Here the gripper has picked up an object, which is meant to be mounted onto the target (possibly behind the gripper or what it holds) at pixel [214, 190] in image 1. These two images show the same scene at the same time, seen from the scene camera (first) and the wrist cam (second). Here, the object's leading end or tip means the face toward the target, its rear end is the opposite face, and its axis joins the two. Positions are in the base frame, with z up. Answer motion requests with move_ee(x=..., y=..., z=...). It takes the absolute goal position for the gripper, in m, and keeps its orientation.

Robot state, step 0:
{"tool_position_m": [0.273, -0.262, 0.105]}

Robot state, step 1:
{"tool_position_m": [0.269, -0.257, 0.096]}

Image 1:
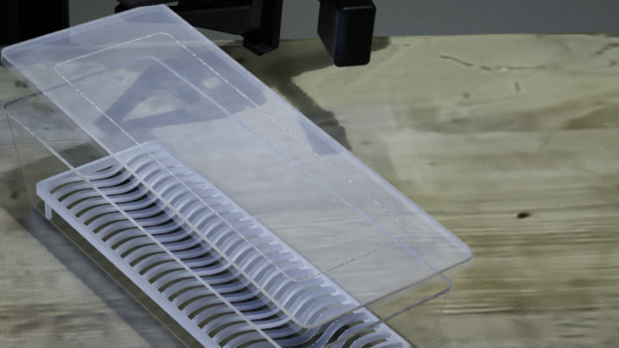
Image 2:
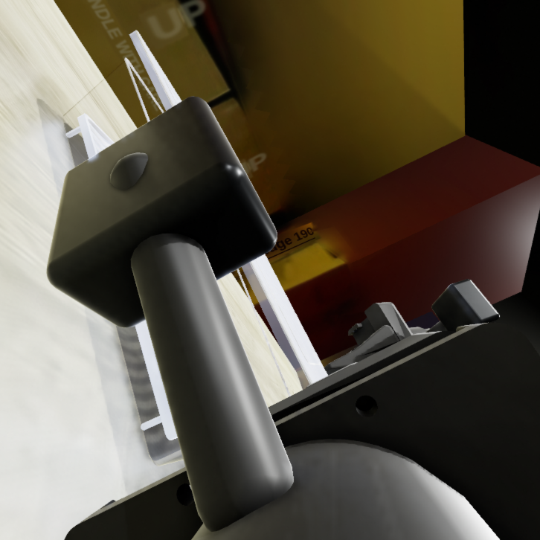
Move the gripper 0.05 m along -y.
move_ee(x=0.269, y=-0.307, z=0.096)

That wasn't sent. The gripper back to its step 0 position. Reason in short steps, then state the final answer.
Now at [0.269, -0.257, 0.096]
Move by [0.004, -0.005, 0.009]
x: 0.269 + 0.004 = 0.273
y: -0.257 - 0.005 = -0.262
z: 0.096 + 0.009 = 0.105
Answer: move_ee(x=0.273, y=-0.262, z=0.105)

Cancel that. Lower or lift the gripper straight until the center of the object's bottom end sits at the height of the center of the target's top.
move_ee(x=0.269, y=-0.257, z=0.077)
